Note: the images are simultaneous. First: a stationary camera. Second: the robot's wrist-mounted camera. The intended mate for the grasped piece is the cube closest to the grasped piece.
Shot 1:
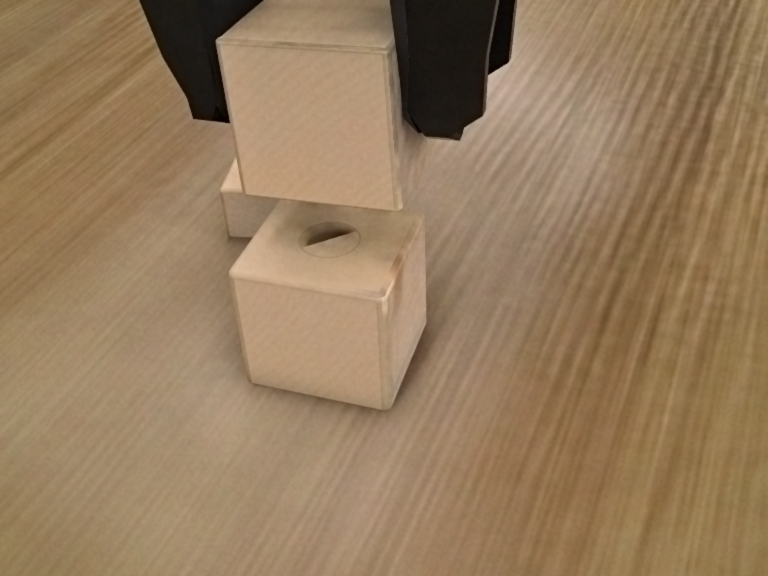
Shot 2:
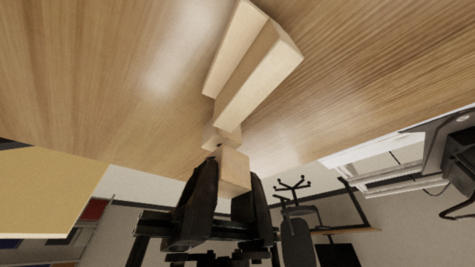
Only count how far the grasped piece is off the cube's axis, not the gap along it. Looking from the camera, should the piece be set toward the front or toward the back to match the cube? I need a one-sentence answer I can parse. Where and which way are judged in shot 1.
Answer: It should be set toward the front.
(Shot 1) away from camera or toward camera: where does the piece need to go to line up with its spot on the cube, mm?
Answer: toward camera, 4.0 mm
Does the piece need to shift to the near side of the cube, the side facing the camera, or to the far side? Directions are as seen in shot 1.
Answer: near
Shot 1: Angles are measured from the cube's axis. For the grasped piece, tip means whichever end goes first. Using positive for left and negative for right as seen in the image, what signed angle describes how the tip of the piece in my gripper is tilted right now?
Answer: -2°
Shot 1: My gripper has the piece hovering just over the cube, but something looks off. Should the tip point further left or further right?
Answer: Further left.
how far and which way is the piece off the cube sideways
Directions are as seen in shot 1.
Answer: 4.6 mm right
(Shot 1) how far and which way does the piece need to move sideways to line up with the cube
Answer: 4.6 mm left
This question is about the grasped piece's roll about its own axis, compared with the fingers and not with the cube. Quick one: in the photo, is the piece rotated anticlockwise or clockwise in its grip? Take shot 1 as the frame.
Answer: It's rotated clockwise in its grip.
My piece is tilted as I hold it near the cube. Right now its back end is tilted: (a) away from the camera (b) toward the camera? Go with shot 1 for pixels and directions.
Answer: a
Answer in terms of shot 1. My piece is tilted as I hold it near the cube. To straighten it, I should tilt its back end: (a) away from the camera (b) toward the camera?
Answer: b
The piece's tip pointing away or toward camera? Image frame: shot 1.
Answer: toward
